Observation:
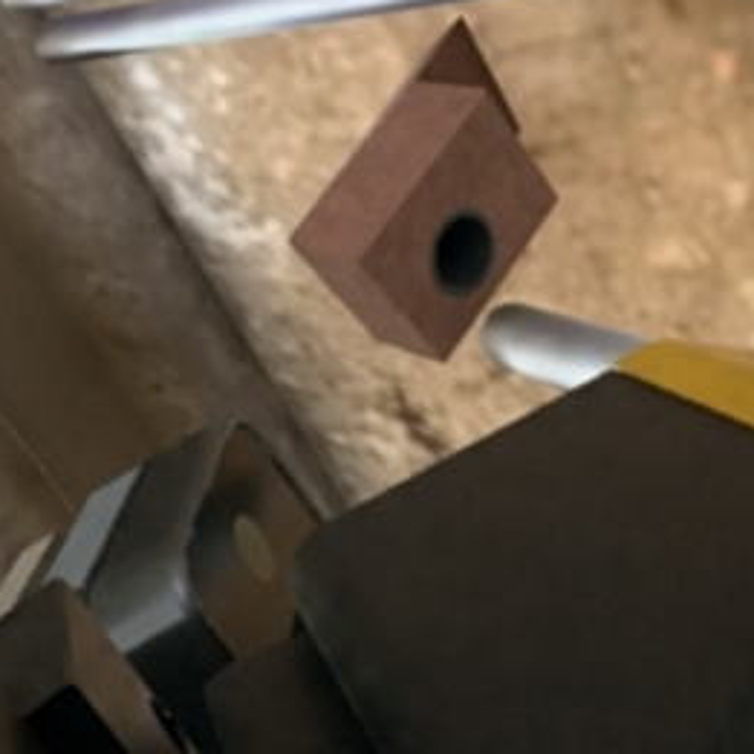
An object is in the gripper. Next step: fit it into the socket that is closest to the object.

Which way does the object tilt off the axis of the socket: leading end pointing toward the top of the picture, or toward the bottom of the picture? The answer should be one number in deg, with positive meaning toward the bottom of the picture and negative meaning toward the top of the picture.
0

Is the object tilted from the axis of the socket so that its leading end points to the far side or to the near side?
Far side
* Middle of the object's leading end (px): (510, 335)
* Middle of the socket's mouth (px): (463, 252)
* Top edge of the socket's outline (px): (473, 216)
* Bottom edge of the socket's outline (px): (453, 290)
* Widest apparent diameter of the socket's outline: 76 px
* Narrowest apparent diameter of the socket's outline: 54 px
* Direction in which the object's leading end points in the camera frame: [-0.36, 0.01, 0.93]
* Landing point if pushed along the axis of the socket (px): (456, 318)
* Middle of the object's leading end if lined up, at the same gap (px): (517, 266)
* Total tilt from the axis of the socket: 21°
